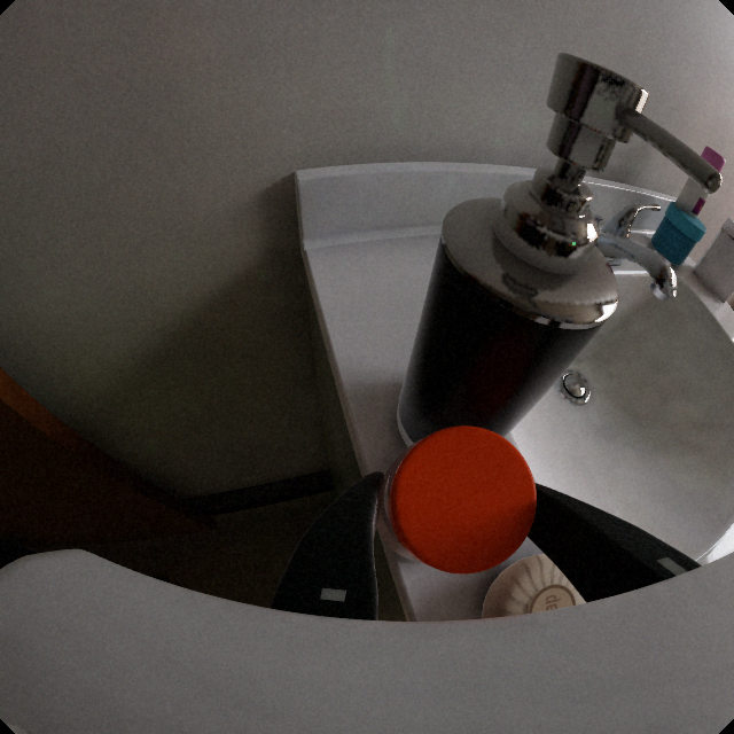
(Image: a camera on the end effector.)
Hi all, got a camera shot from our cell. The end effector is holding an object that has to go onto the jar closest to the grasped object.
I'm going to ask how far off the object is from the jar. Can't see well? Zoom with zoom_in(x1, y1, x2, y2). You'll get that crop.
zoom_in(280, 390, 540, 650)
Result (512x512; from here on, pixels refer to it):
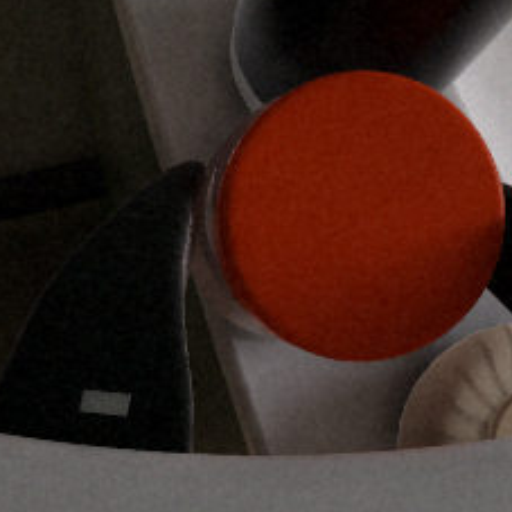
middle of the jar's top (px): (331,197)
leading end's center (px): (347,221)
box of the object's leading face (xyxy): [212, 93, 471, 354]
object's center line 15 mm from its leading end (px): (368,213)
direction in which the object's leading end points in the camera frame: [-0.01, 0.46, 0.89]
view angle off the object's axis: 16°
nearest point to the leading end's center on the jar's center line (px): (336,193)

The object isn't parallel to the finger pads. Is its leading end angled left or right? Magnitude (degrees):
0°

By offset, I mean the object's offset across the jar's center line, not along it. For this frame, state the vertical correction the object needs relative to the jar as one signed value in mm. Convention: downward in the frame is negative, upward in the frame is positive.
+6.1 mm

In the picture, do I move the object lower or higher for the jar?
Move it higher in the picture.

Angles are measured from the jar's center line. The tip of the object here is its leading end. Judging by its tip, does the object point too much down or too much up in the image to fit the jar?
up

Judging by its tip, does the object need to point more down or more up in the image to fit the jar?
down
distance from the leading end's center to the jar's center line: 6.5 mm
